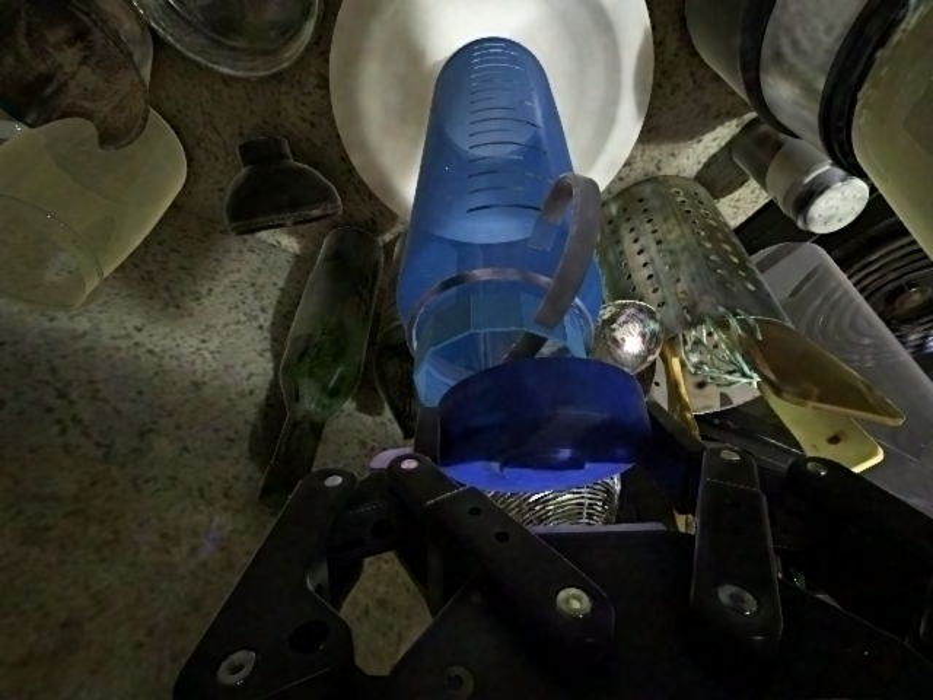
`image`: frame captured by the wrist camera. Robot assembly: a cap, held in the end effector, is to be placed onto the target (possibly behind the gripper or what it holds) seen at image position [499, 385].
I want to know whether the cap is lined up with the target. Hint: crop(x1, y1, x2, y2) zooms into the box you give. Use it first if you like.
crop(360, 100, 780, 520)
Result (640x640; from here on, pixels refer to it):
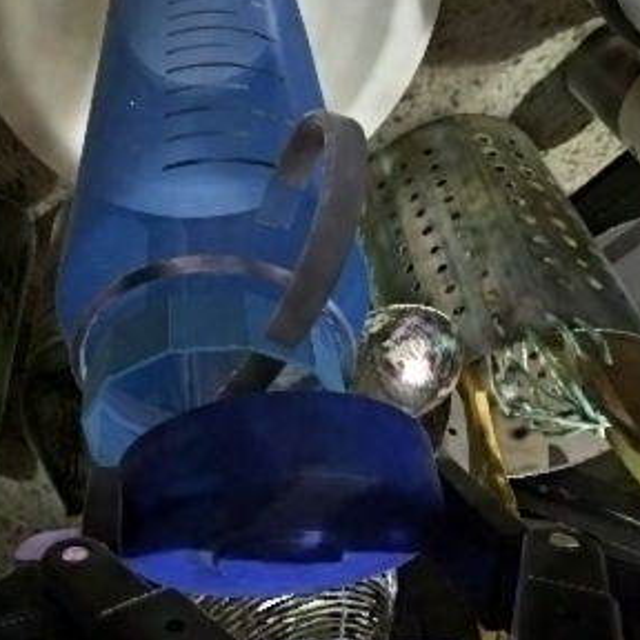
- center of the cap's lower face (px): (270, 469)
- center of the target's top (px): (212, 434)
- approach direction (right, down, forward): [0.01, -0.76, 0.64]
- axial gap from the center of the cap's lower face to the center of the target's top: 11.6 mm
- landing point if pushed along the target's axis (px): (266, 430)
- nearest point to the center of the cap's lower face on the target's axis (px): (214, 474)
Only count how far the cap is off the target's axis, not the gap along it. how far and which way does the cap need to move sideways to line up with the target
13.4 mm left
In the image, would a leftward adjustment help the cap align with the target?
Yes
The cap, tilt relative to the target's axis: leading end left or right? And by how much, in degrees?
1 deg left
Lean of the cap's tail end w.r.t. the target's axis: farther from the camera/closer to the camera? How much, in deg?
5 deg farther
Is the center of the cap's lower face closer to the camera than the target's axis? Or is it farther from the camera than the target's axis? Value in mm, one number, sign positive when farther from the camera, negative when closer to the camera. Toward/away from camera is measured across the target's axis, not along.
-0.4
